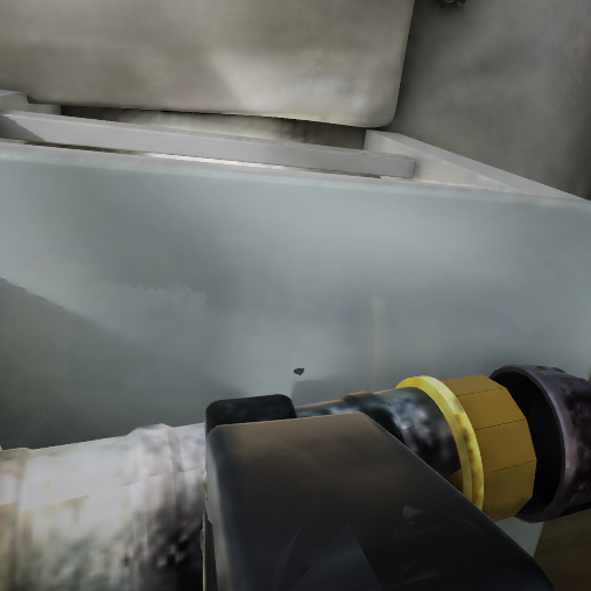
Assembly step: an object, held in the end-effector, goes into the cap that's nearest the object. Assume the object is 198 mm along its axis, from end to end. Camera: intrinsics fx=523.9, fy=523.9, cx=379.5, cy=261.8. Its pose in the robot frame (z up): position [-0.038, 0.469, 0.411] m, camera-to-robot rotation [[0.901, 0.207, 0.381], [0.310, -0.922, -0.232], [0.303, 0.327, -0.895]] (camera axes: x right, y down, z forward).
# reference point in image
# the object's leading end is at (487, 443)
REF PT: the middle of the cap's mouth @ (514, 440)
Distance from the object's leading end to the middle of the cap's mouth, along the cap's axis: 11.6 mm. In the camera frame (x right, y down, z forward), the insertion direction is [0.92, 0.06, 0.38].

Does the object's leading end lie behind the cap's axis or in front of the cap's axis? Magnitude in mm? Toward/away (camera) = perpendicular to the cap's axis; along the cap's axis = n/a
0.6 mm in front

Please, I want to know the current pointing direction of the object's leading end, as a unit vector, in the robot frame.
[0.97, 0.18, -0.16]

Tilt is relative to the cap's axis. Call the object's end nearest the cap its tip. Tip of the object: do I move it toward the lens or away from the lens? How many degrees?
Toward the lens, 4°

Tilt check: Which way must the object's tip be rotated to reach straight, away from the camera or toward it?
The tip must be rotated 4° toward the camera.

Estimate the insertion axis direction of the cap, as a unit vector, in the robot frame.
[0.99, 0.14, -0.04]

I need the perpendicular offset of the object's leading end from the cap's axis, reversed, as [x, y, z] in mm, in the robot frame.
[0.0, -0.2, -0.6]

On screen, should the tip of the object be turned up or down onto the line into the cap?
down

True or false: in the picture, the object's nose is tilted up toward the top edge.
True

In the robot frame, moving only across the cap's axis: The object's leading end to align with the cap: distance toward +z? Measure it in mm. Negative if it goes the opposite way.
-0.6

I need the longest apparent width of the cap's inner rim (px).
145

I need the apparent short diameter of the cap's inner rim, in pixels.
82

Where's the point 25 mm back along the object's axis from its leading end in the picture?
(424, 457)

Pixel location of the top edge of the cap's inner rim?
(503, 371)

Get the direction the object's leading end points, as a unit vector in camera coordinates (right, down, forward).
[0.88, -0.02, 0.47]

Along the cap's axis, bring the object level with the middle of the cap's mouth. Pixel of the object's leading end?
(515, 441)

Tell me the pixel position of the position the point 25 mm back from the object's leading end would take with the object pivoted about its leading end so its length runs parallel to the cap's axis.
(420, 448)
